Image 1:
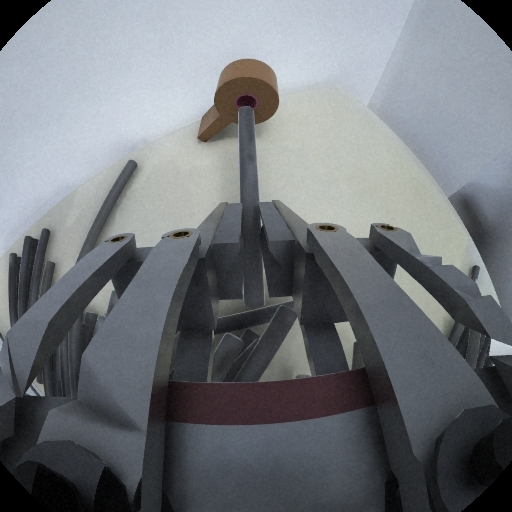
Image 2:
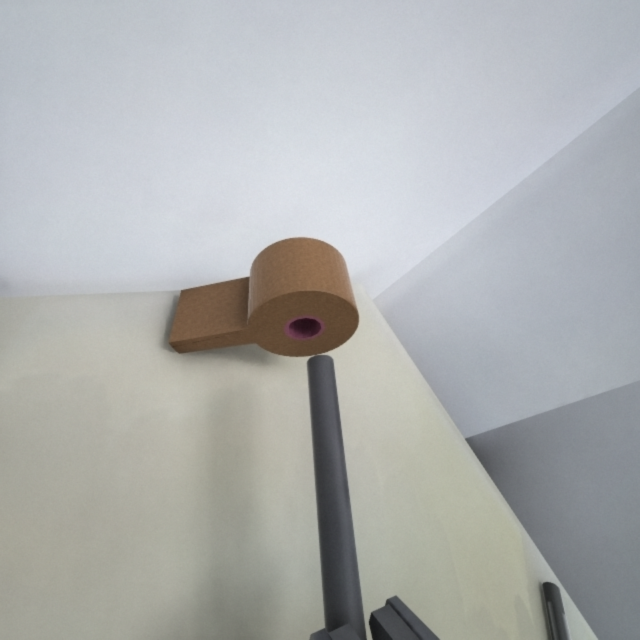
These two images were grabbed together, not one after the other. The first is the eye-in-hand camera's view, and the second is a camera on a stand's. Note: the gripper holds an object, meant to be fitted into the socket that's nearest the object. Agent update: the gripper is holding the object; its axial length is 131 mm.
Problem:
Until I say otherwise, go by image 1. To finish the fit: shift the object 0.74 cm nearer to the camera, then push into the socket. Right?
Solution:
Not yet. That move goes the wrong way. Tilt the object's rear end 4° to the left and 6° nearer to the camera, pivoting on its leading end. Shift the object 0.74 cm further from the camera. Then guide it straight in.
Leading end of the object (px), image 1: (245, 110)
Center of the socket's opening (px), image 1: (246, 102)
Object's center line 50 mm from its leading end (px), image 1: (248, 167)
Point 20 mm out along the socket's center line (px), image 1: (245, 117)
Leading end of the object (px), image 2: (319, 358)
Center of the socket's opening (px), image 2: (304, 328)
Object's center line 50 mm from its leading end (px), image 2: (333, 502)
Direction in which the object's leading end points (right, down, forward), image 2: [-0.09, -0.86, 0.50]
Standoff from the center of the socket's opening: 1.98 cm
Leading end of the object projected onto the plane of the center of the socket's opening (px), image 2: (315, 320)
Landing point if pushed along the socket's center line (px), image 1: (246, 95)
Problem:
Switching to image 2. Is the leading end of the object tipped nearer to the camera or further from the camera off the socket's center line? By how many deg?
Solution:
Nearer, 7°
